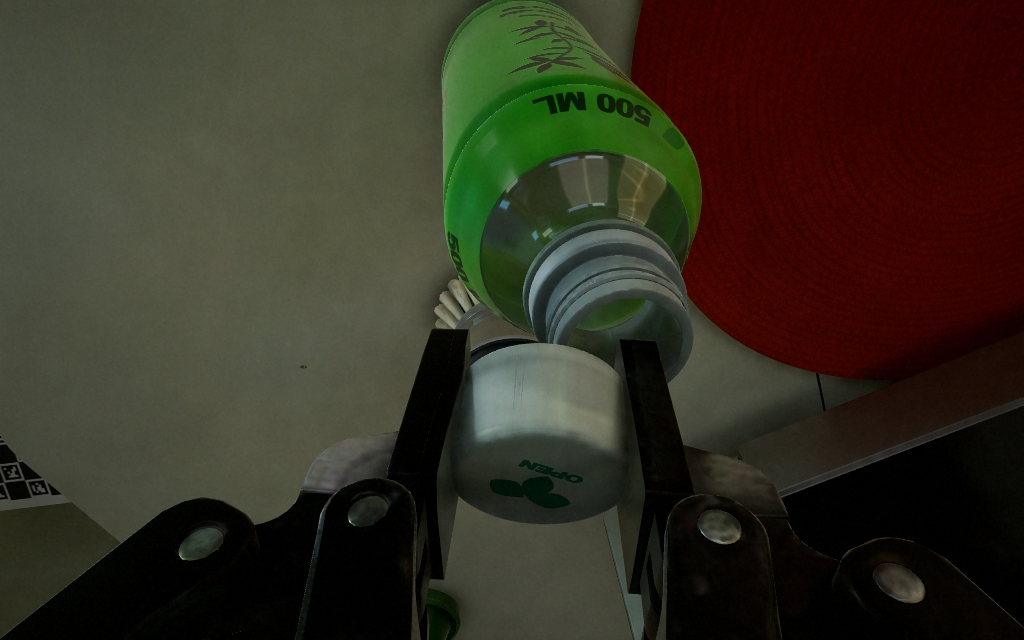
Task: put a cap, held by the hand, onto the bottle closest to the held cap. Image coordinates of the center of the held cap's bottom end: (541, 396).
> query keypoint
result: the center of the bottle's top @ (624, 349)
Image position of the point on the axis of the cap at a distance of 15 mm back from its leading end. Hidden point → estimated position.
(539, 471)
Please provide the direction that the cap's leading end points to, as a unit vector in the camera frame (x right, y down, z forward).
[0.05, -0.72, 0.69]
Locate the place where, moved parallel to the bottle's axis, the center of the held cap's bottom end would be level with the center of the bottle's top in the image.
(537, 375)
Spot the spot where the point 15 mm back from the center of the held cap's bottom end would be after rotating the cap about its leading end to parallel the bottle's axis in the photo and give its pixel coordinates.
(553, 457)
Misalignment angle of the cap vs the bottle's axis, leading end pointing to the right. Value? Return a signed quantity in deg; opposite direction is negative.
11
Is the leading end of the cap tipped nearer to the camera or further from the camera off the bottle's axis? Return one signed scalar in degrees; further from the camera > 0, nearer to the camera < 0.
-11
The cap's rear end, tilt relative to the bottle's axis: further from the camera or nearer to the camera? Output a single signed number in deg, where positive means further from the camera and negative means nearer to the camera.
11
